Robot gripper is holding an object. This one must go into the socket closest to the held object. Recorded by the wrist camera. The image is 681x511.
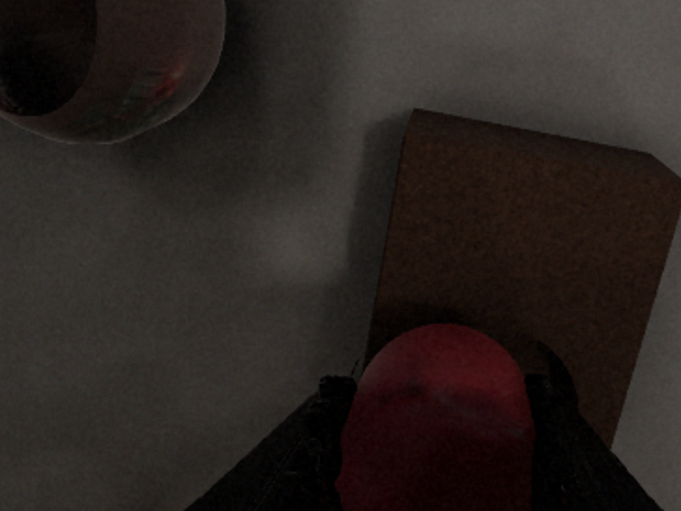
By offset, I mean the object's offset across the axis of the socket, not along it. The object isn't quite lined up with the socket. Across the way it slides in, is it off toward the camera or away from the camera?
toward

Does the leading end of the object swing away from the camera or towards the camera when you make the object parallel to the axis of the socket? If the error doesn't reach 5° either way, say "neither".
neither

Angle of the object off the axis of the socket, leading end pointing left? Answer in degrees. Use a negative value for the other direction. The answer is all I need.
-1

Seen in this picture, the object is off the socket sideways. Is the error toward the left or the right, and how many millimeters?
Toward the left, 8.5 mm

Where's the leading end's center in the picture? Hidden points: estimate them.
[440, 424]

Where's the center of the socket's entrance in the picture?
[492, 422]

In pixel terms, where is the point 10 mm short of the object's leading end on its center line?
[436, 472]

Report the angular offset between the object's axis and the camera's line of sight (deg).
37

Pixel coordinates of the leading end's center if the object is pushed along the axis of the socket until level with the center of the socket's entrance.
[442, 385]
